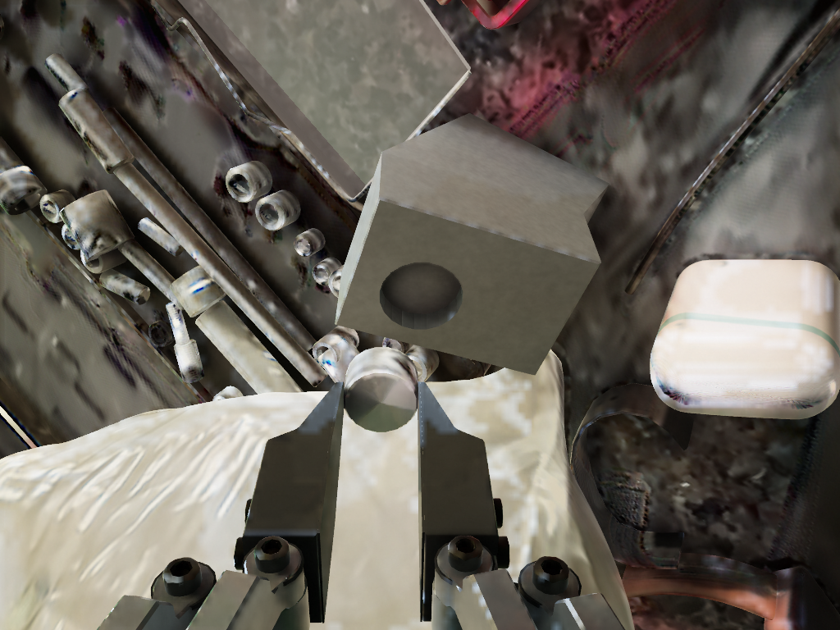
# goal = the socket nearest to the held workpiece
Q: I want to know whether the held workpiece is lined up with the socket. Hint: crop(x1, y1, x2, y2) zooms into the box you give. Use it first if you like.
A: crop(260, 170, 500, 410)
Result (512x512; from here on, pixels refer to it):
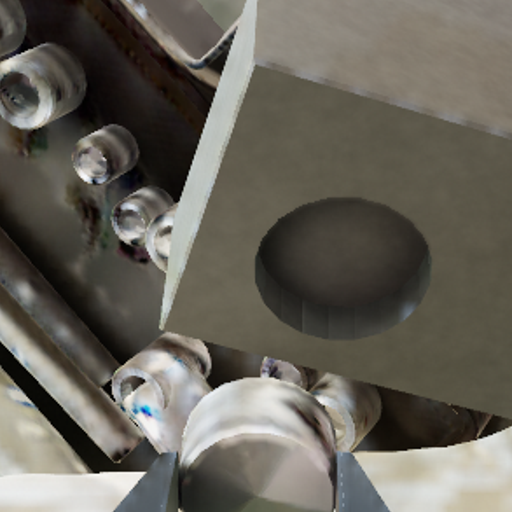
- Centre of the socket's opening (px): (343, 271)
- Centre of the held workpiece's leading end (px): (260, 440)
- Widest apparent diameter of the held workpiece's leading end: 152 px
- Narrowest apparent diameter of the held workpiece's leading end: 128 px
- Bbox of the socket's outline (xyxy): [254, 197, 431, 339]
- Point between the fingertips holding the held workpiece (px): (259, 476)
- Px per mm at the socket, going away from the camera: 6.3
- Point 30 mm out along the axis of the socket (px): (346, 427)
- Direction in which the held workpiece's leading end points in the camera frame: [-0.02, -0.46, 0.89]
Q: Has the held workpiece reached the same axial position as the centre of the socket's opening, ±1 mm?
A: No
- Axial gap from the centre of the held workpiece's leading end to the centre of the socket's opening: 24 mm
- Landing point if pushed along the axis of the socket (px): (265, 316)
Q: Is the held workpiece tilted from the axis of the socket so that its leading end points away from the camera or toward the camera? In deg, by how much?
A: Away, 11°
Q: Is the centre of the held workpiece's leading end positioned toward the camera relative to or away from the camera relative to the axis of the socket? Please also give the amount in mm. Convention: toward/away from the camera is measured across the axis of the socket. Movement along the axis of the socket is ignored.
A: Away, 8 mm
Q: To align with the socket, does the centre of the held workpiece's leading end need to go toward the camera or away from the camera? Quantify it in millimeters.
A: Toward, 8 mm
